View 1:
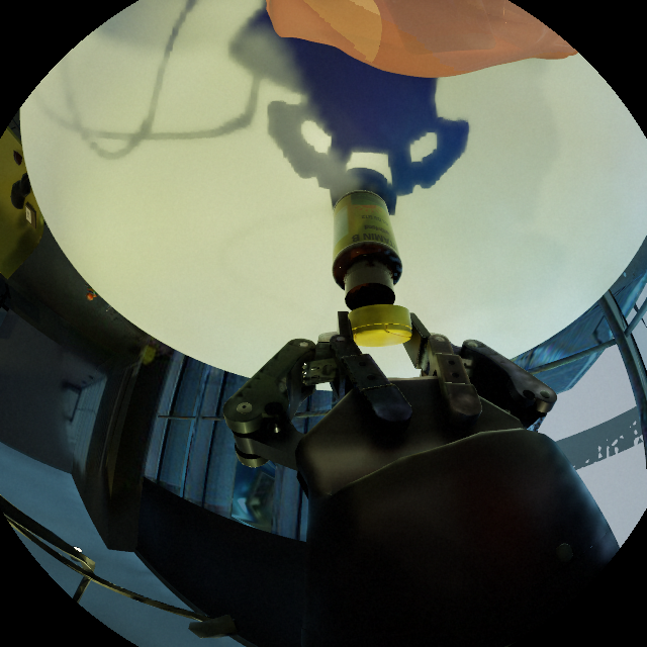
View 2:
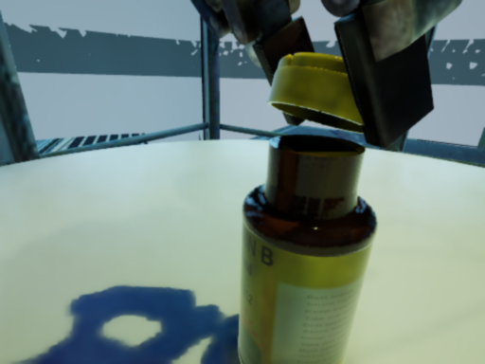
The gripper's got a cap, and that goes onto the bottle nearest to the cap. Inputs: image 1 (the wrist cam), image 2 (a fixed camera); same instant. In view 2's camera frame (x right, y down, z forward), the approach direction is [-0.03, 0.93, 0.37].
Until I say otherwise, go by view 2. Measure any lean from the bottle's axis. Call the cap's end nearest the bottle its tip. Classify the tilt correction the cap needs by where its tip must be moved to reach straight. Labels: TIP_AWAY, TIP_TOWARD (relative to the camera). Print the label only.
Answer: TIP_AWAY
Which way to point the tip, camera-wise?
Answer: Away from the camera.
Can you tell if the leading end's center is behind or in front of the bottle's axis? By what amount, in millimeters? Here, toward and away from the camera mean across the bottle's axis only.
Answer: behind, 8 mm
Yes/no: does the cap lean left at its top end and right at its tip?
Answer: no
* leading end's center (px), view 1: [378, 315]
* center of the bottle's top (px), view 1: [370, 300]
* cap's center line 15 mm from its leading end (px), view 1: [380, 338]
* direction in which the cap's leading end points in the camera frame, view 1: [0.00, -0.96, 0.27]
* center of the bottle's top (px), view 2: [315, 143]
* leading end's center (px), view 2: [319, 118]
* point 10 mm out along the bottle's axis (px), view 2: [319, 114]
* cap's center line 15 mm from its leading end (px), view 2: [333, 76]
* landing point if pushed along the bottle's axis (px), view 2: [316, 139]
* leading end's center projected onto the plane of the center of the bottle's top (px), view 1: [377, 305]
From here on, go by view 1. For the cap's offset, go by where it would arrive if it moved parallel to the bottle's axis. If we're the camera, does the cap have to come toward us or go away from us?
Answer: toward us
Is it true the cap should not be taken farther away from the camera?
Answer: Yes
